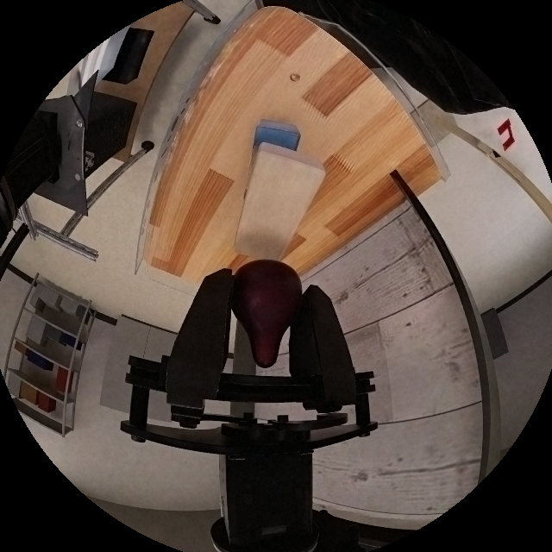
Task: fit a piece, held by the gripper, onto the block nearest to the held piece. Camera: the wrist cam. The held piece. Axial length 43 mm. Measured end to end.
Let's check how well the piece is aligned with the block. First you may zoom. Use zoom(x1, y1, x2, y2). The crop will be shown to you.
zoom(100, 100, 430, 430)
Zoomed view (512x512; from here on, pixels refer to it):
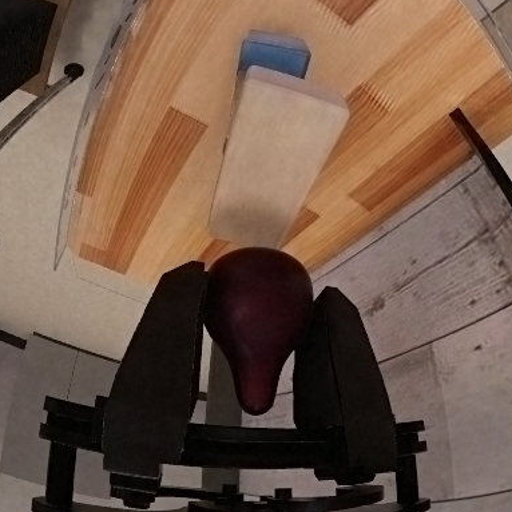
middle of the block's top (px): (266, 184)
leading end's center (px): (257, 269)
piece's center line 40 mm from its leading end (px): (255, 402)
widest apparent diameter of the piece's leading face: 86 px
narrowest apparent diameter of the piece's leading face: 49 px
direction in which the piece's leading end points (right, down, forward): [-0.01, -0.83, 0.56]
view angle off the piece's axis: 55°
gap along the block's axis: 19.5 mm
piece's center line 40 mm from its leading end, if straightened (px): (253, 401)
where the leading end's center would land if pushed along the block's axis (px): (259, 223)

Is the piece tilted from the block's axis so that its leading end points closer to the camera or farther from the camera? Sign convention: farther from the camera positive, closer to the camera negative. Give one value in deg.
-1

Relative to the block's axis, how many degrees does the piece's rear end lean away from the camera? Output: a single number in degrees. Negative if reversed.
1

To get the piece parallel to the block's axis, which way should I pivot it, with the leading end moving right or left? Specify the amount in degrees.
right, 1°

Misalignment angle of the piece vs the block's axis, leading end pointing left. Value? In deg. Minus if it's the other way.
1

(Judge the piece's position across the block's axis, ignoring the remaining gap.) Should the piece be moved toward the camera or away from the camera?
toward the camera

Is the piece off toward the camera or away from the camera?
away from the camera
